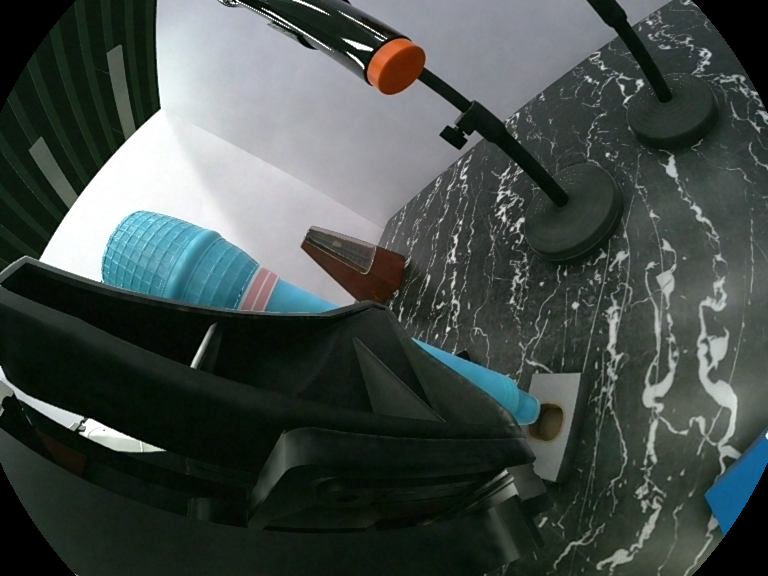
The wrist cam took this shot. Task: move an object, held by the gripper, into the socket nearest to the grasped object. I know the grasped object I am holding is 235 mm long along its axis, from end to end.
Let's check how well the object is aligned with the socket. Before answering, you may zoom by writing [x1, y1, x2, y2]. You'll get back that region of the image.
[490, 350, 590, 450]
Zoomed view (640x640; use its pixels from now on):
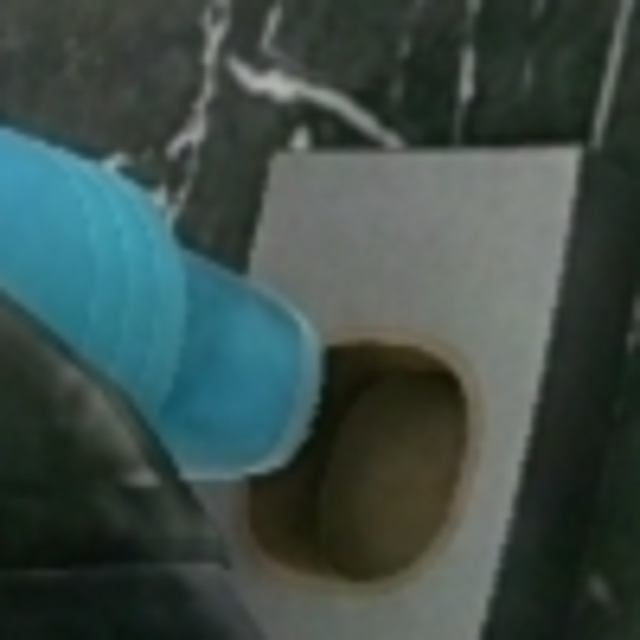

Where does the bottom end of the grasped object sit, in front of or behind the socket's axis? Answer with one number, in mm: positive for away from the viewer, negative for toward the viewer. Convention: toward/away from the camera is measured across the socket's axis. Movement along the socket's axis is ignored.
+6.5

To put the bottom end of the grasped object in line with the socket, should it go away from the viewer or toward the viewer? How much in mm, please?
6.5 mm toward

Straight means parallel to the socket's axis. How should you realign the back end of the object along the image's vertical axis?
Tilt it up

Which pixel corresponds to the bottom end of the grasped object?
(266, 393)

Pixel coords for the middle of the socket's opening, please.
(355, 460)

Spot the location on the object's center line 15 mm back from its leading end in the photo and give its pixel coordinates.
(183, 371)

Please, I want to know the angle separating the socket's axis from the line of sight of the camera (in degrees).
31

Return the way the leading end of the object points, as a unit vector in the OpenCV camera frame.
[0.85, 0.41, 0.32]

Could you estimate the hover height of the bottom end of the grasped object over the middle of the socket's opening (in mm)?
11.7

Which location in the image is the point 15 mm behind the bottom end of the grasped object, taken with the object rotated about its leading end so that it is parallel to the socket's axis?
(187, 363)

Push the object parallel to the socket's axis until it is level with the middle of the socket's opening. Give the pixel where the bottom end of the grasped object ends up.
(321, 413)
